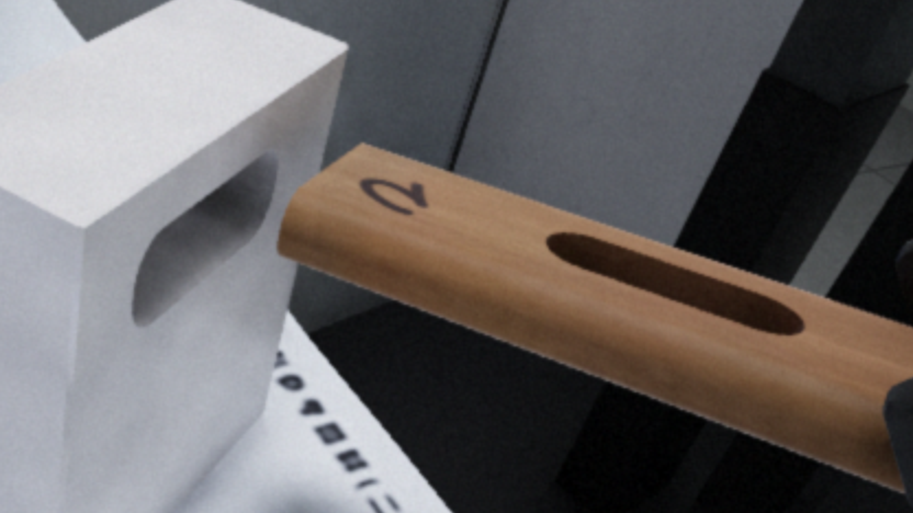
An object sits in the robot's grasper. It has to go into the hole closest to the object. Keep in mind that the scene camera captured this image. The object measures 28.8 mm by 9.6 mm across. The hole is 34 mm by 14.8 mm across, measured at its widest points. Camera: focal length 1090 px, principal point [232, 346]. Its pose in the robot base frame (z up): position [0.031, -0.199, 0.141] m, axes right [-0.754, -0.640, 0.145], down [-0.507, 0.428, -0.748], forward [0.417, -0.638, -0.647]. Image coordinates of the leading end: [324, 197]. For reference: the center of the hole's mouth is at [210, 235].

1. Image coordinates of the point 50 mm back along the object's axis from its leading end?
[702, 331]
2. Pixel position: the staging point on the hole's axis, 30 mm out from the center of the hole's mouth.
[417, 336]
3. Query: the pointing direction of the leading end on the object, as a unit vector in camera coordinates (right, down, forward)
[-0.88, -0.37, 0.31]
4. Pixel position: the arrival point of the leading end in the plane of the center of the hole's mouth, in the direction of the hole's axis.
[269, 172]
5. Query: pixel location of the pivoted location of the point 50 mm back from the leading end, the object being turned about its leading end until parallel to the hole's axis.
[687, 362]
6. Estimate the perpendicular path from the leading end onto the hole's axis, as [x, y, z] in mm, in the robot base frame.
[-2.1, 14.2, -3.1]
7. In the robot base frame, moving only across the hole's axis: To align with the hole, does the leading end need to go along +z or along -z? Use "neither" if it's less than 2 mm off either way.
-z
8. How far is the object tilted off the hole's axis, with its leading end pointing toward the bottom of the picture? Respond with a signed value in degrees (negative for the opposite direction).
5
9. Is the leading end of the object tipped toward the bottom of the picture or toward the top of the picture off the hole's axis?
down
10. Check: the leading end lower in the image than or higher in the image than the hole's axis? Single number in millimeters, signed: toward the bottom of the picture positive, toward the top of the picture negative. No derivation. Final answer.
-10.9
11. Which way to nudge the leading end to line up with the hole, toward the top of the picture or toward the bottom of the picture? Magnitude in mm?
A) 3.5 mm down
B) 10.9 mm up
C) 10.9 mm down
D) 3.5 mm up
C
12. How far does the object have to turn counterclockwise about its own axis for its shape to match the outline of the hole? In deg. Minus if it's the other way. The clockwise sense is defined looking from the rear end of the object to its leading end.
8
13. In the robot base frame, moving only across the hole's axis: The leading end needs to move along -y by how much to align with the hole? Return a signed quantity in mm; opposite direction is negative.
-14.2
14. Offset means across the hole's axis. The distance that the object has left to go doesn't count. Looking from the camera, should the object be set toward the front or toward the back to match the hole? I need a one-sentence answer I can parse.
It should be set toward the front.
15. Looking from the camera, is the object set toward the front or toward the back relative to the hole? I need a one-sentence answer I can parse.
It is set toward the back.
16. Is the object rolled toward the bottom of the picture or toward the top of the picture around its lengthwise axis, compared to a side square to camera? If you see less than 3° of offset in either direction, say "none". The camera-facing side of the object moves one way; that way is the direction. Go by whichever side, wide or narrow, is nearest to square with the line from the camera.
down
